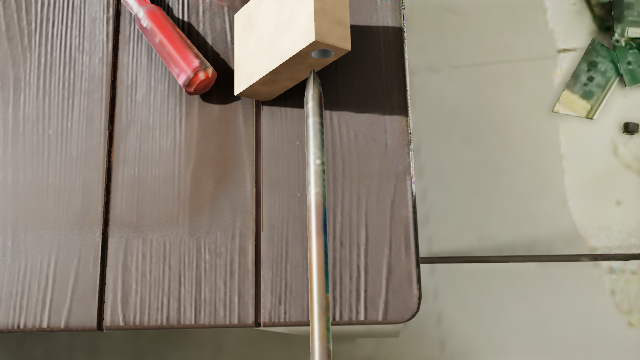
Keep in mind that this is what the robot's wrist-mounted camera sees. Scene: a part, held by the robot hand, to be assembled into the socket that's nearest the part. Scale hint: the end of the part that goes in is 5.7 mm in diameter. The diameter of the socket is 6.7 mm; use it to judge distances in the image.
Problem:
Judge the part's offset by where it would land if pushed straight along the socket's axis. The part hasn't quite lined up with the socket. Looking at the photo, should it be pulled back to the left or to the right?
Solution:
It should be pulled back to the right.

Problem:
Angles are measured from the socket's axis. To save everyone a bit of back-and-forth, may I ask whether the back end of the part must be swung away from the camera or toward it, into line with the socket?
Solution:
Away

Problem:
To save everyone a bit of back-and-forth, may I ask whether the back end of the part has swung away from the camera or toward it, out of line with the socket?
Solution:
Toward

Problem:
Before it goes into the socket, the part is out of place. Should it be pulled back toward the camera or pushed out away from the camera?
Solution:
Pushed out
